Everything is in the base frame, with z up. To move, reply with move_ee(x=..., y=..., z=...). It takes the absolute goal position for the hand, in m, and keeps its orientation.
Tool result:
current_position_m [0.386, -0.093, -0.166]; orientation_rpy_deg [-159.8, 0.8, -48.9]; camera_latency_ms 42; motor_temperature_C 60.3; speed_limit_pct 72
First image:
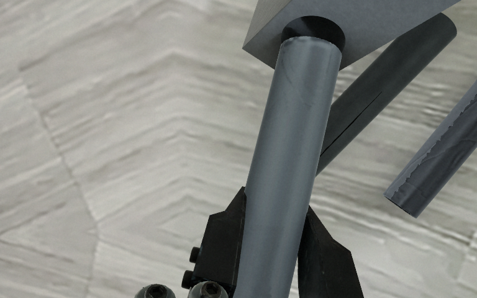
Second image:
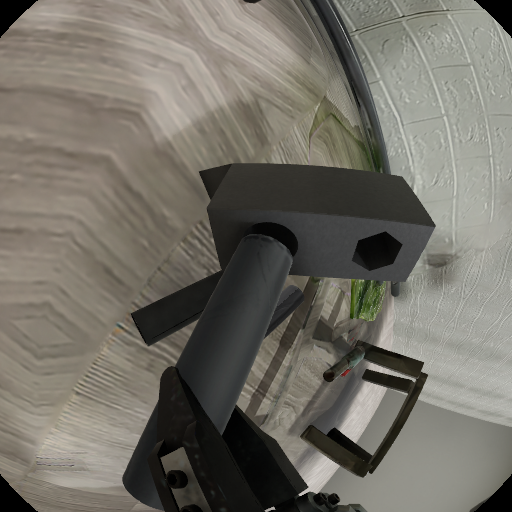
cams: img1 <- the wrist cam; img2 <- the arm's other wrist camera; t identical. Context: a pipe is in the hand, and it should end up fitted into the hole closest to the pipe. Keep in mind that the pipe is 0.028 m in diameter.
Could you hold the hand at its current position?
move_ee(x=0.386, y=-0.093, z=-0.166)
